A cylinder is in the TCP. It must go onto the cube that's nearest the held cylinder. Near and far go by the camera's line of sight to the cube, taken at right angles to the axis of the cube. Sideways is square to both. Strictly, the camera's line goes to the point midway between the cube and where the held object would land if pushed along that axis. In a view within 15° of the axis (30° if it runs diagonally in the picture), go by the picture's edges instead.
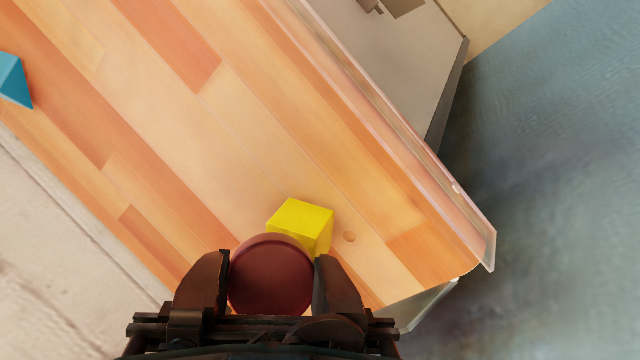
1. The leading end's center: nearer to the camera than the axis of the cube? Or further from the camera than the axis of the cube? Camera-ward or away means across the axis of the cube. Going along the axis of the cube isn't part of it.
Nearer

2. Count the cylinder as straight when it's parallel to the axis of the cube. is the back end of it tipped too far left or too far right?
right

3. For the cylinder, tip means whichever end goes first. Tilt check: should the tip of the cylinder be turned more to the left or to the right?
right

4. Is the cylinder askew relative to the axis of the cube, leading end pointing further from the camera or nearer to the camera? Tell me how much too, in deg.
Further, 33 deg

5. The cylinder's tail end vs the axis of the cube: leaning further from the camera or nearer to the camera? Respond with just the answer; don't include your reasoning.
Nearer

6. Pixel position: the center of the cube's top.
(289, 251)

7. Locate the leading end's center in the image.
(271, 272)

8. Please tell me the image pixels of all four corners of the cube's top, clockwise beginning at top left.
(265, 222), (316, 239), (311, 280), (264, 262)

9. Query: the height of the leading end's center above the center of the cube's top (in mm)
20.0 mm

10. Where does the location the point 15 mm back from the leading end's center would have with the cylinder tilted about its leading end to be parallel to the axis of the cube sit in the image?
(256, 292)

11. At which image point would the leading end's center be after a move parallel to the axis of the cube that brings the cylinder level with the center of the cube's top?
(289, 248)

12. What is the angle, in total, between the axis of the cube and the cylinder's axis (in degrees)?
35 deg
